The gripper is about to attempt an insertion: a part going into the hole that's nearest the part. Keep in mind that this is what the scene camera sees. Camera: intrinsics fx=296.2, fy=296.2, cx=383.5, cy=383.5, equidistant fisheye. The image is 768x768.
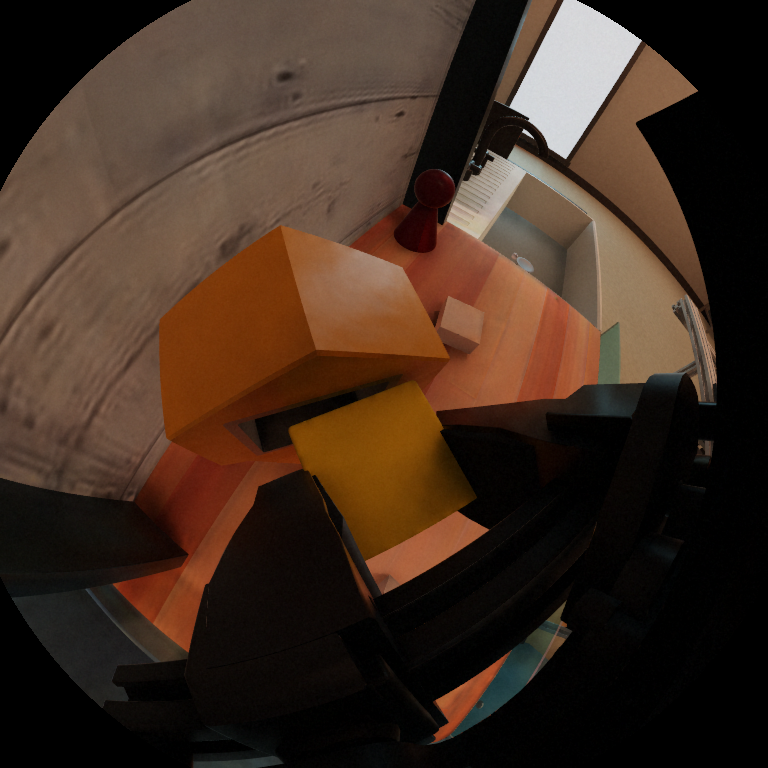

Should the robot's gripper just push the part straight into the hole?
No. Swing the part's rear end 5° left and 6° farther from the camera, pivoting on its leading end. Shift the part 0.0081 m left and 0.0030 m farther from the camera. Then slide it straight in.
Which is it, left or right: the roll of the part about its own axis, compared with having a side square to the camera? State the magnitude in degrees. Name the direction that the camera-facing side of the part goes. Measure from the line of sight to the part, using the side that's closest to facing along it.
right, 12°
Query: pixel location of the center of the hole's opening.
[315, 423]
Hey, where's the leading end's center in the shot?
[350, 426]
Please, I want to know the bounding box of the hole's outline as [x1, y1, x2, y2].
[236, 380, 390, 452]
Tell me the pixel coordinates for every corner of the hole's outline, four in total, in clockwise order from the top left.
[236, 424], [390, 380], [365, 421], [263, 452]
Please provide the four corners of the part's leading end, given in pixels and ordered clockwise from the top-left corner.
[286, 426], [415, 377], [391, 425], [300, 462]
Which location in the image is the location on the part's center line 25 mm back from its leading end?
[396, 517]
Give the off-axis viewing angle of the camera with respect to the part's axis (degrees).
72°
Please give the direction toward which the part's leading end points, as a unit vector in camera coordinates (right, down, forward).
[-0.45, -0.81, 0.37]
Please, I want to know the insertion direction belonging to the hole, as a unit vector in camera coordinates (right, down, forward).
[-0.36, -0.89, 0.29]
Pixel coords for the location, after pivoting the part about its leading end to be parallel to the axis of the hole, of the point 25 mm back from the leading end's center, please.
[386, 521]
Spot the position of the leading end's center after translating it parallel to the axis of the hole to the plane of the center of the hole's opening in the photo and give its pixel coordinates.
[344, 410]
